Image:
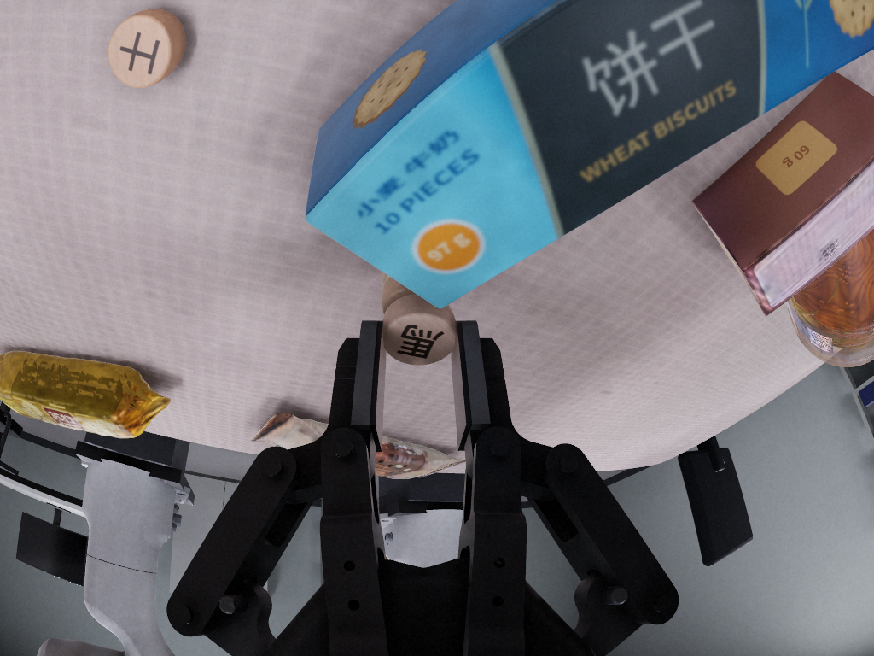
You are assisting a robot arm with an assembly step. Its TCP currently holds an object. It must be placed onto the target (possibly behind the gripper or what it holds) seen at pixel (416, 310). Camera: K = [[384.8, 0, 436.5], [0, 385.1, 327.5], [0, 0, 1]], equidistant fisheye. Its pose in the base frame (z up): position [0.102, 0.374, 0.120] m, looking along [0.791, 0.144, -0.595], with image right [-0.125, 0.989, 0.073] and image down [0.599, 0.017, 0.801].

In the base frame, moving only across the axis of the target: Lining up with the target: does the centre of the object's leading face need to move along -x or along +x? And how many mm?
+x, 2.7 mm
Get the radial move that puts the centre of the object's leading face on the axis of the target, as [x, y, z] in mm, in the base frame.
[2.7, -0.3, 0.0]
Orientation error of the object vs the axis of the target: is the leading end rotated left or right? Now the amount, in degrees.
right, 2°
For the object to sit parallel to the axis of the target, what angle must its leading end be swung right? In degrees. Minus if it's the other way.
-2
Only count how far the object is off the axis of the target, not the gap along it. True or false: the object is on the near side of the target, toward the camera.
True
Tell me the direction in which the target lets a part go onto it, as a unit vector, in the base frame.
[0.00, 0.00, -1.00]
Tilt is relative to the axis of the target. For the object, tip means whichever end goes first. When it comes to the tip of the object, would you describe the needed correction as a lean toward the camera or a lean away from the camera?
Toward
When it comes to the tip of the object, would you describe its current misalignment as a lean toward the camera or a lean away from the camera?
Away
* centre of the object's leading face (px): (418, 320)
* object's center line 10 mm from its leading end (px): (419, 341)
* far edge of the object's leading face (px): (420, 344)
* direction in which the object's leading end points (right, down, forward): [-0.05, -0.69, 0.72]
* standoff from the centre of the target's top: 6.5 mm
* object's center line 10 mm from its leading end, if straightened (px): (420, 344)
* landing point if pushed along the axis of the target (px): (418, 305)
